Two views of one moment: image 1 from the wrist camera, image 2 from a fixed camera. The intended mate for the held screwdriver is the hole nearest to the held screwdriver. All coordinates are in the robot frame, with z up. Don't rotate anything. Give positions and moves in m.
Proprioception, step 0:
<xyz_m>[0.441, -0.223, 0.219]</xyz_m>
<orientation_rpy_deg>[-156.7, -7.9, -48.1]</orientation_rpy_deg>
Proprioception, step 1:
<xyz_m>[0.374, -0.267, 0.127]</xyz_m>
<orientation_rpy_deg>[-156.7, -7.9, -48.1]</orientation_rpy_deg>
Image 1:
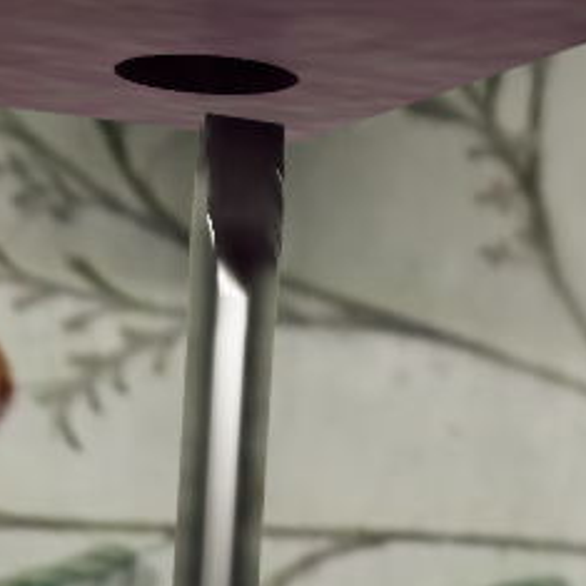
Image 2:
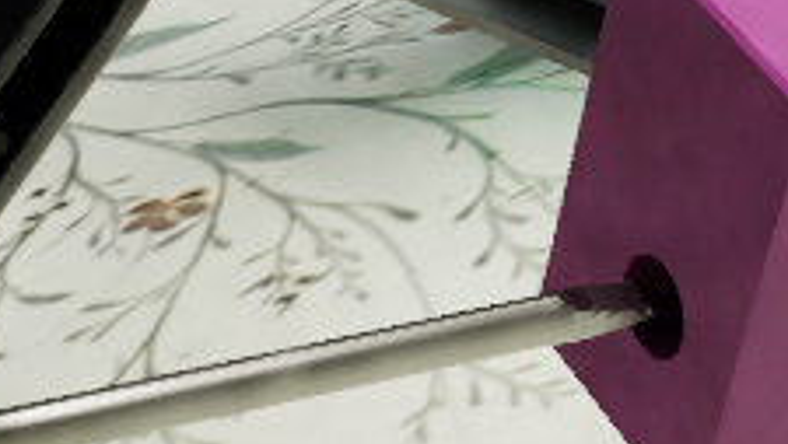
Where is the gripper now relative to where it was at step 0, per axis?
[-0.067, -0.044, -0.092]

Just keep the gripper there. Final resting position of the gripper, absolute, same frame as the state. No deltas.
[0.374, -0.267, 0.127]
